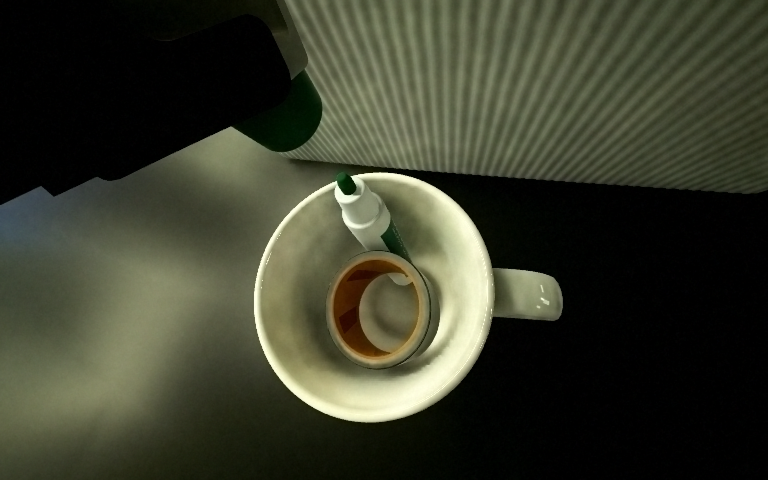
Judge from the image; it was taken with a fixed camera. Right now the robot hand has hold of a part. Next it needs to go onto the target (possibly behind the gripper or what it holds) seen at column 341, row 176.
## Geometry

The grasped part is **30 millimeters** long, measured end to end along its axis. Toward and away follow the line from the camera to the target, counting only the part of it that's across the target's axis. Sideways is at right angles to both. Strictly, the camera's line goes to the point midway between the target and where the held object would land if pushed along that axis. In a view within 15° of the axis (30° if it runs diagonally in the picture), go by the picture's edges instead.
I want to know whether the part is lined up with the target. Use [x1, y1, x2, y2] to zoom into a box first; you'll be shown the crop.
[220, 50, 390, 220]
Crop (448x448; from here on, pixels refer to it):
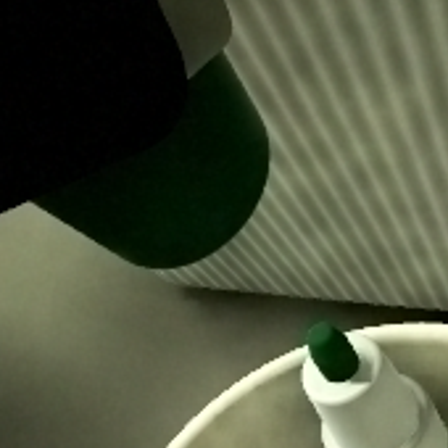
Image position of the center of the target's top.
(319, 333)
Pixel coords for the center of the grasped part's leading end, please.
(182, 178)
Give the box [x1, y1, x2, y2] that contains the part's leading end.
[97, 88, 273, 273]
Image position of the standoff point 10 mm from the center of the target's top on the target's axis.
(283, 284)
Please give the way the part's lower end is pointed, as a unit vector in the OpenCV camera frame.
[0.25, 0.16, 0.96]
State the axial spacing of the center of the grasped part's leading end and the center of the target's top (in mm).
25 mm
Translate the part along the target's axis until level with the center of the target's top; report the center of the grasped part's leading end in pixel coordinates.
(301, 332)
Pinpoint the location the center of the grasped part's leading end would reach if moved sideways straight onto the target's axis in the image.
(207, 178)
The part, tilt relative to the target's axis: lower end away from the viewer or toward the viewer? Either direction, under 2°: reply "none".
Away
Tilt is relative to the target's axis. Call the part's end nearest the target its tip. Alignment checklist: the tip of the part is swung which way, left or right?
right
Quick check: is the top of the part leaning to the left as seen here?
Yes.
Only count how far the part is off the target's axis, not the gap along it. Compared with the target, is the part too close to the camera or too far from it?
Too far
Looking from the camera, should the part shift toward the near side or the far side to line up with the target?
Near side
